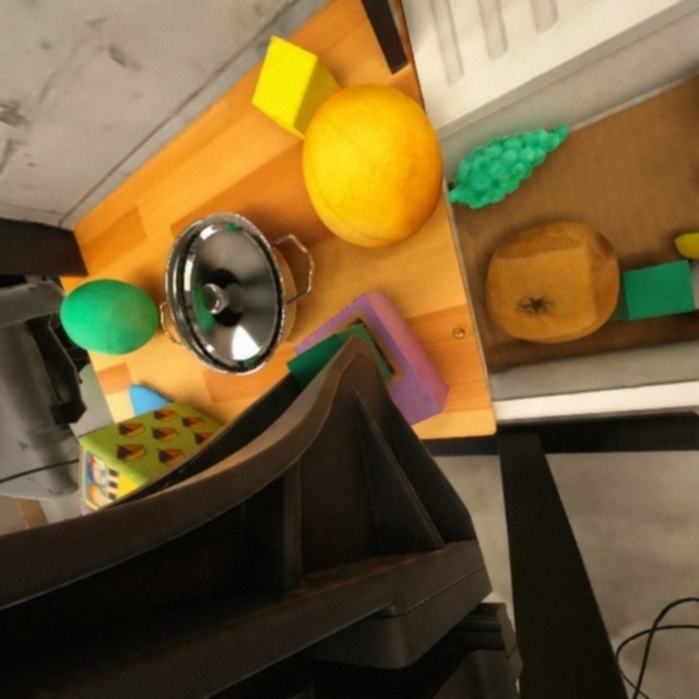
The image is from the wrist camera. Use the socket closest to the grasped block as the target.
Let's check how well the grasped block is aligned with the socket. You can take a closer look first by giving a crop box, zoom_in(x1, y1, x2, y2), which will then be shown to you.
zoom_in(290, 260, 460, 430)
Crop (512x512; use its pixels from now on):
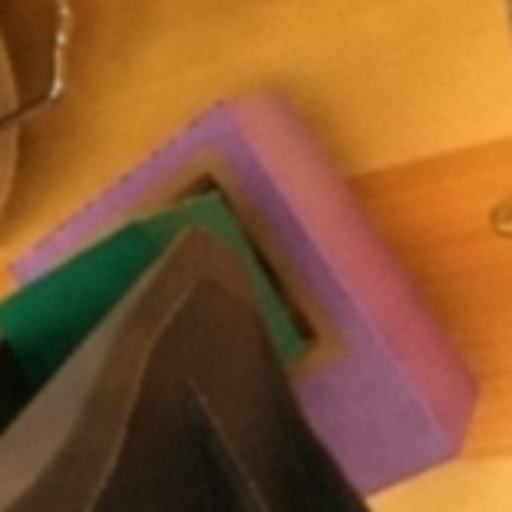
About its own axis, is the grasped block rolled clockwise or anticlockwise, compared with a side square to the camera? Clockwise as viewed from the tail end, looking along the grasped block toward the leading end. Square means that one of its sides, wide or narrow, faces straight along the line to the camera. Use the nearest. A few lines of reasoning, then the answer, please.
Across its leading end, its midline runs from [147, 229] to [232, 382]
Square to the camera, that would run from [141, 233] to [238, 379]
So it's rolled about 5° clockwise
Answer: Clockwise
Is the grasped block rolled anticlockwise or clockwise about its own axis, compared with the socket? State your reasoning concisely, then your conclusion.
Across its leading end, its midline runs from [147, 229] to [232, 382]
Matched to the socket, that would run from [141, 233] to [238, 379]
So it's rolled about 5° clockwise
Answer: Clockwise
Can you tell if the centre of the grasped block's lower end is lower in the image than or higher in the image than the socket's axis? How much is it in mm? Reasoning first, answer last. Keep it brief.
Leading end at [189, 306], socket at [188, 307]
Gap along the axis ≈ 8.1 mm
Pushed straight in, it lands at [208, 294]
Its miss has a component of 14.8 px toward the top of the picture
Scale that way ≈ 5.5 px/mm
Offset = 14.8 / 5.5 = 2.7 mm
Answer: Higher, 2.7 mm
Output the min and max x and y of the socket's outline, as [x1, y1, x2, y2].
[68, 170, 324, 432]
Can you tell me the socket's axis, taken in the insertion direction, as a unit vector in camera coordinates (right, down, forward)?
[0.41, -0.21, 0.89]
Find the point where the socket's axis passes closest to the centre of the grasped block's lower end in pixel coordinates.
[169, 319]
